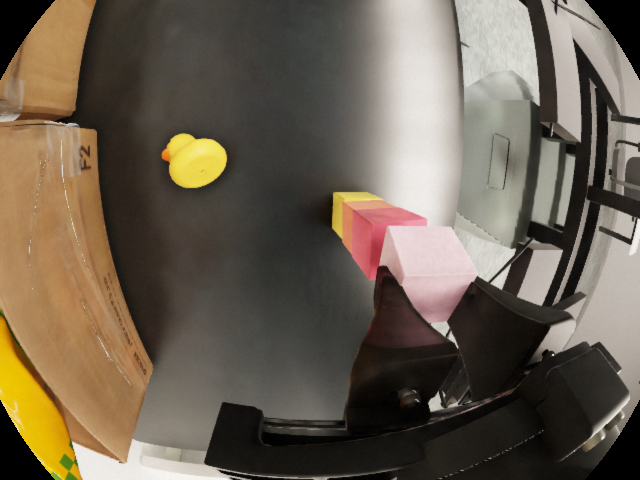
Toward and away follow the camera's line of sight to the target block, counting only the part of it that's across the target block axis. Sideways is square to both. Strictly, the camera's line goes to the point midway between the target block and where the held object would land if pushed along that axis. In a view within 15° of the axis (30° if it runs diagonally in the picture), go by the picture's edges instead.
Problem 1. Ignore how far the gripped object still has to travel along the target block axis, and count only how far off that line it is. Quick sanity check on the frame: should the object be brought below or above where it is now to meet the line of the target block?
Below
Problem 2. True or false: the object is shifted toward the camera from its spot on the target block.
True
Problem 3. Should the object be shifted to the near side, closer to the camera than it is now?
No
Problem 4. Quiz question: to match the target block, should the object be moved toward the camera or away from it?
Away from it
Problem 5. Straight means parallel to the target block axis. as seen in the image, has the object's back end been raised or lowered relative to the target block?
it's been lowered.
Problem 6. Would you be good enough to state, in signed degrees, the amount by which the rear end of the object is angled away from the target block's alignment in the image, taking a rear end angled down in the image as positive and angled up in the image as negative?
+22°
